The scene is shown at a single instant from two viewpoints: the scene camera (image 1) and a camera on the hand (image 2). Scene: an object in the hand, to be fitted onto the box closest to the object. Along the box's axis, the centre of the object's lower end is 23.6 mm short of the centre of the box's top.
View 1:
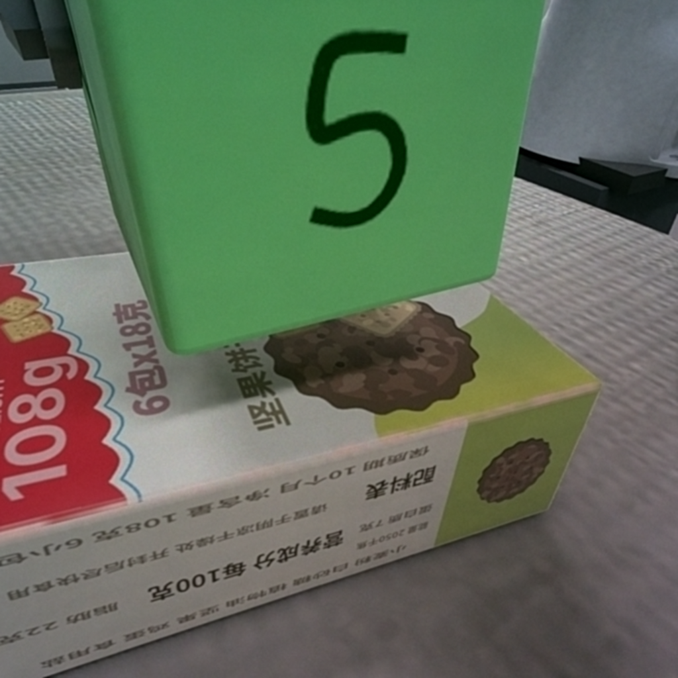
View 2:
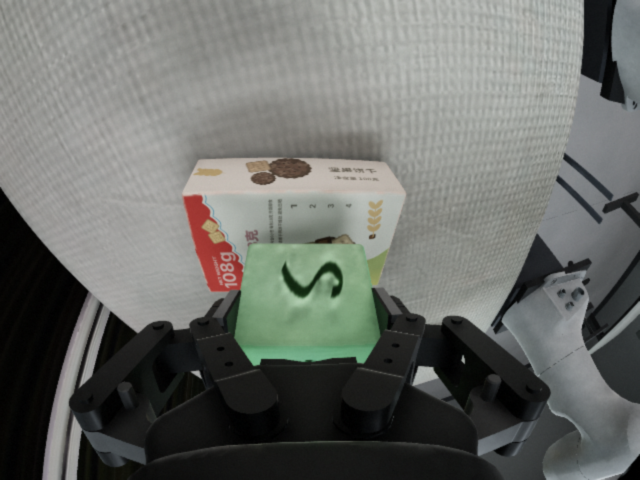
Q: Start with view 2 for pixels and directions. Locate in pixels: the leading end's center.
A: (306, 278)
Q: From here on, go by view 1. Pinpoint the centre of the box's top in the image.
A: (259, 320)
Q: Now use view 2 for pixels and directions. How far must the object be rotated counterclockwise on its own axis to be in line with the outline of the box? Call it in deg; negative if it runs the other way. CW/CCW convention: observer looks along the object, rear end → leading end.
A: -2
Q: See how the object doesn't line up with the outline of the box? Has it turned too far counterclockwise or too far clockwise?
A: counterclockwise
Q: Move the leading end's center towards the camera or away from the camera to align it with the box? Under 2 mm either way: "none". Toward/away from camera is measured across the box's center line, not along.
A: Towards
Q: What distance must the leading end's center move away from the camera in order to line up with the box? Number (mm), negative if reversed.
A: -5.7
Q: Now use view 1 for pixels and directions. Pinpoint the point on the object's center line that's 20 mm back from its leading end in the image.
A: (284, 164)
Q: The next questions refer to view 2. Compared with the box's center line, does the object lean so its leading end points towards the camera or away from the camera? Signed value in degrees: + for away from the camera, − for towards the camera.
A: 1
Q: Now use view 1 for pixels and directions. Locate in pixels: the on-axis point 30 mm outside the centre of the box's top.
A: (258, 215)
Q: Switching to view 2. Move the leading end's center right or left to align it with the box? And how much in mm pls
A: 5.5 mm left
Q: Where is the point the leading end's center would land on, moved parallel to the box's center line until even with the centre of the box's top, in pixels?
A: (303, 254)
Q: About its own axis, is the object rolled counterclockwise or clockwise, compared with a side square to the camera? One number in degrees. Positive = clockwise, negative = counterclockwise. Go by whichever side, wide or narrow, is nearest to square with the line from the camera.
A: 1
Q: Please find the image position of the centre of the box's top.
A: (296, 249)
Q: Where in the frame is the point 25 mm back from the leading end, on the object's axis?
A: (307, 308)
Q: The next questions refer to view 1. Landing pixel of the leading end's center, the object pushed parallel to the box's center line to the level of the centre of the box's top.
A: (286, 327)
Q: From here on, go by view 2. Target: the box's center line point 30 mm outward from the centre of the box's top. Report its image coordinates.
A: (299, 281)
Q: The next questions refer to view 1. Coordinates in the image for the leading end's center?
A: (289, 246)
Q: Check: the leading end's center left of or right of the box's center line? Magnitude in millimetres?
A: 7.3 mm right
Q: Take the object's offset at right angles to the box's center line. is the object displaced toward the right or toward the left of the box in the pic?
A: toward the right
